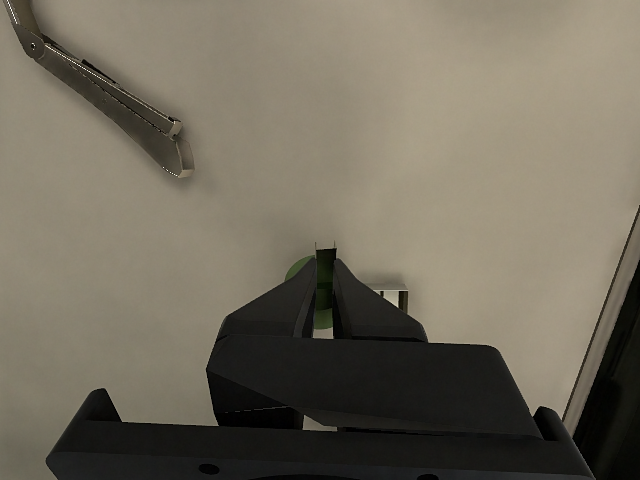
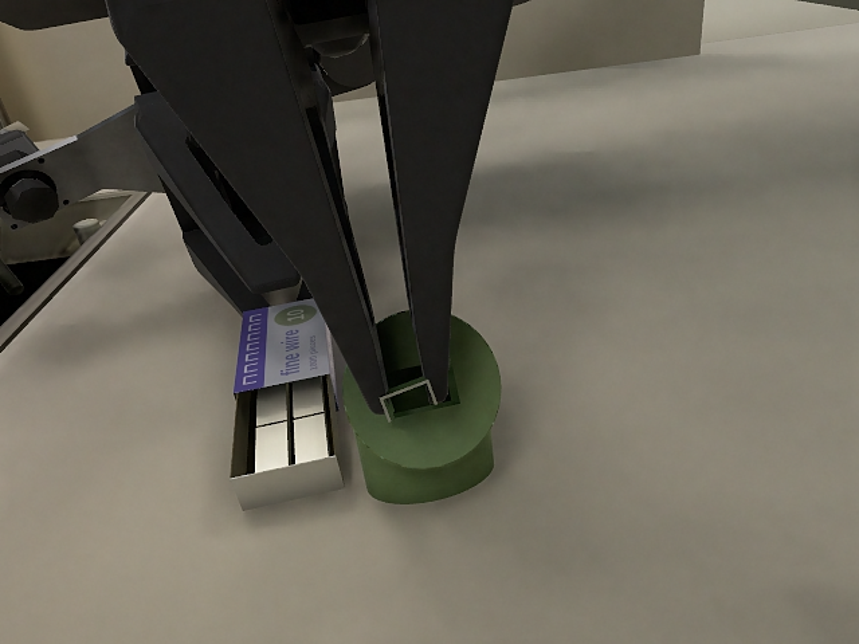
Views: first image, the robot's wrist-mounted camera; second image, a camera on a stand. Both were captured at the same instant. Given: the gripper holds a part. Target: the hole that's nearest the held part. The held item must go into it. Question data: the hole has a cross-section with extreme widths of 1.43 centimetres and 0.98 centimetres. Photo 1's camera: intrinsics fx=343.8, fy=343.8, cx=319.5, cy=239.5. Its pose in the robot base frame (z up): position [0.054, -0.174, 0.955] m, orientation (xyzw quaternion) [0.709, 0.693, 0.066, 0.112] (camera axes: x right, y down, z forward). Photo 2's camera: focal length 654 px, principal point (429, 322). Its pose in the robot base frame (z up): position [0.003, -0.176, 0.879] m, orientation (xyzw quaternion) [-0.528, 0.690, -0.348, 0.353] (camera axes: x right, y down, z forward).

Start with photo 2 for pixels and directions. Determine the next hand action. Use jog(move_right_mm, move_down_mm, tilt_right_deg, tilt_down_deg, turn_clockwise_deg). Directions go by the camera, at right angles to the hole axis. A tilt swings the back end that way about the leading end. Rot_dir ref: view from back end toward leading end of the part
jog(3.2, -1.0, 4, -1, 9)
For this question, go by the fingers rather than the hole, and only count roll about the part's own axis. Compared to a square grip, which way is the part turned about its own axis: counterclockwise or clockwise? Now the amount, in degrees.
9° counterclockwise
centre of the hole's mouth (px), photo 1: (318, 280)
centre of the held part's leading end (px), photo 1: (324, 278)
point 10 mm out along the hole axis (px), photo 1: (316, 268)
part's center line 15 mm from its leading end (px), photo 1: (325, 259)
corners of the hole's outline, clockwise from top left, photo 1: (304, 272), (332, 272), (332, 289), (303, 289)
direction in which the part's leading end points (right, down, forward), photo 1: [-0.01, 0.67, 0.74]
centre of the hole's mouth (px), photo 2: (423, 388)
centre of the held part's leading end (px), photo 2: (408, 393)
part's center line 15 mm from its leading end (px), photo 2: (408, 397)
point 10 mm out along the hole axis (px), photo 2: (427, 389)
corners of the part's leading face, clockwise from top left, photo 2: (384, 390), (424, 375), (432, 395), (392, 410)
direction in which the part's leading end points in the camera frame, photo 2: [-0.03, 0.06, 1.00]
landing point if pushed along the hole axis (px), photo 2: (408, 393)
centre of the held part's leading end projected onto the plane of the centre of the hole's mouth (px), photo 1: (325, 280)
